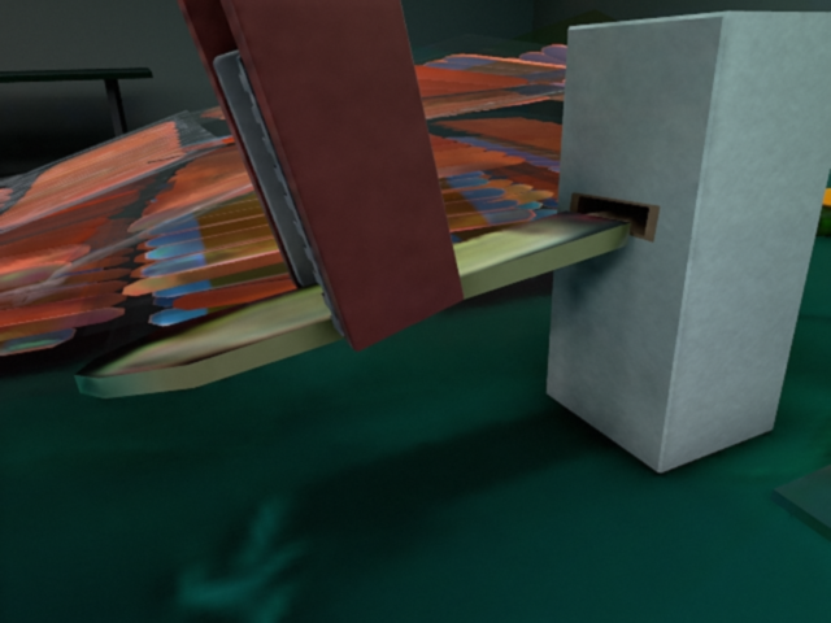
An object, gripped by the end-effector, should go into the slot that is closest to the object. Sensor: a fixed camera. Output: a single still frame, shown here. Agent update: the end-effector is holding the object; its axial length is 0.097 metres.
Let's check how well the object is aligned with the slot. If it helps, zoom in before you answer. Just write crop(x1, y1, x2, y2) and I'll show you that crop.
crop(410, 70, 680, 340)
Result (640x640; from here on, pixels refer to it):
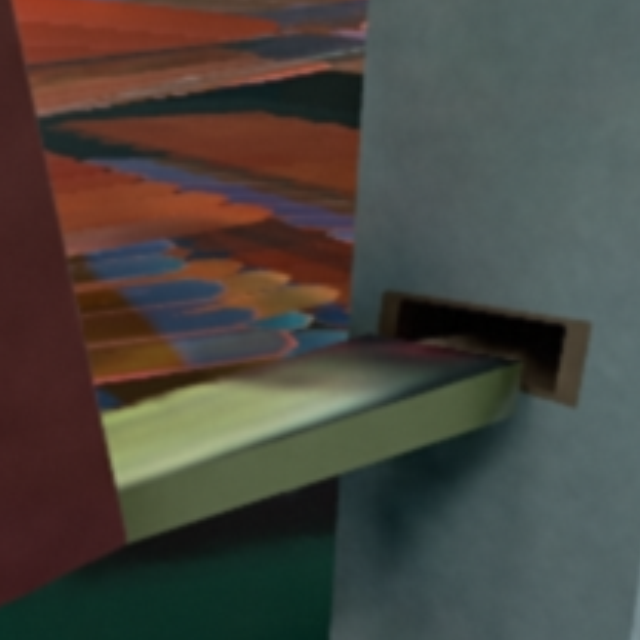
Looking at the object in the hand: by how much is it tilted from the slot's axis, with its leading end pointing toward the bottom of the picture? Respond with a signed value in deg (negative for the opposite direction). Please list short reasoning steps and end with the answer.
Leading end at (443, 365)
30 mm back along its center line: (138, 459)
If it were straight, that would be at (136, 416)
The difference has a component of 43.5 px toward the bottom of the picture
At about 13.06 px/mm, that's 43.5 / 13.06 = 3.3 mm
Its rear end leans asin(3.3 / 30) = 6° that way, so its leading end points toward the top of the picture
Final answer: -6
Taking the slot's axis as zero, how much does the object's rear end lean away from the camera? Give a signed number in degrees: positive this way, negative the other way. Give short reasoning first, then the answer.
If it were straight, the object would be seen about 49° from end-on
It's seen about 52° from end-on
Its rear end leans 52 - 49 = 3° further from the camera, so its leading end points nearer to the camera
Final answer: +3
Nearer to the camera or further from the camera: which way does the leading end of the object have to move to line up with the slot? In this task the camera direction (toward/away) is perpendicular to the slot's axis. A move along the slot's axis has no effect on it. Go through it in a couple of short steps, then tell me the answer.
Leading end at (443, 365), slot at (473, 336)
Gap along the axis ≈ 1.5 mm
Pushed straight in, it lands at (457, 363)
Its miss has a component of 19.5 px further from the camera
Scale that way ≈ 8.33 px/mm
Offset = 19.5 / 8.33 = 2.3 mm
Final answer: Nearer
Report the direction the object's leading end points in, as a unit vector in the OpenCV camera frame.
[0.89, -0.29, 0.35]
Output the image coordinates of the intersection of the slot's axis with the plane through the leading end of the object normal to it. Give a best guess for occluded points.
(459, 338)
